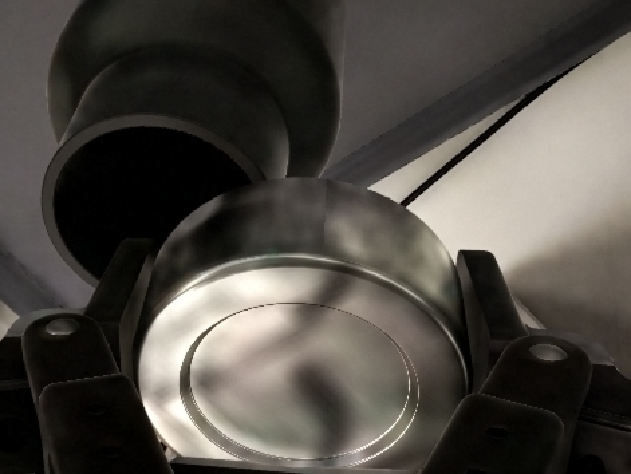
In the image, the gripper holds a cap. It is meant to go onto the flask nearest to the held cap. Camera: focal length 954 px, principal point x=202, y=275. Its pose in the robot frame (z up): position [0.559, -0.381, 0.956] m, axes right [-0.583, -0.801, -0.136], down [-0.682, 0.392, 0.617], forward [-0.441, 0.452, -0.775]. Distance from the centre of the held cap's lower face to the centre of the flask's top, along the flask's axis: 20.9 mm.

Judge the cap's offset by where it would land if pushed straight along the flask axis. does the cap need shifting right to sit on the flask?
no

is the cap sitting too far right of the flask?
yes

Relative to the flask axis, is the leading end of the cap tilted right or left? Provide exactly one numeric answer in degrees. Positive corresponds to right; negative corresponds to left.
-1

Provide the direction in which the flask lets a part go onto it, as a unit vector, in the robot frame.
[0.00, 0.00, -1.00]

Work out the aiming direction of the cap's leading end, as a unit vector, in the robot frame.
[0.01, 0.01, -1.00]

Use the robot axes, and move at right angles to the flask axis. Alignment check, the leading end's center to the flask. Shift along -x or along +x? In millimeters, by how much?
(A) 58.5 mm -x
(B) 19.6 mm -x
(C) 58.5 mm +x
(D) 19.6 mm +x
D

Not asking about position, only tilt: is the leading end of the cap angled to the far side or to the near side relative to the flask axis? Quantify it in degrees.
0°

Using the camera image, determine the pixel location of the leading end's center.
x=302, y=306

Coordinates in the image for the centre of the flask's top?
x=158, y=220

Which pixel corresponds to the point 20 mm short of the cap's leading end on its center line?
x=298, y=382

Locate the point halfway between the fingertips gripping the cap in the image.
x=302, y=280

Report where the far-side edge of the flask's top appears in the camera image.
x=146, y=310

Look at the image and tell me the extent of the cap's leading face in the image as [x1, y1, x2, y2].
[151, 175, 461, 414]

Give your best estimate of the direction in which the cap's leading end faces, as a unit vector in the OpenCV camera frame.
[0.12, -0.62, 0.78]

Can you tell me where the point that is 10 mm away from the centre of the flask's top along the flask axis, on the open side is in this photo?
x=149, y=249

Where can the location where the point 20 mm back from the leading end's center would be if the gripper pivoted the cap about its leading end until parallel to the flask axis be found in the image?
x=296, y=382

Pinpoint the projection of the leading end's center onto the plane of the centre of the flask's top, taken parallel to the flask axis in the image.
x=308, y=240
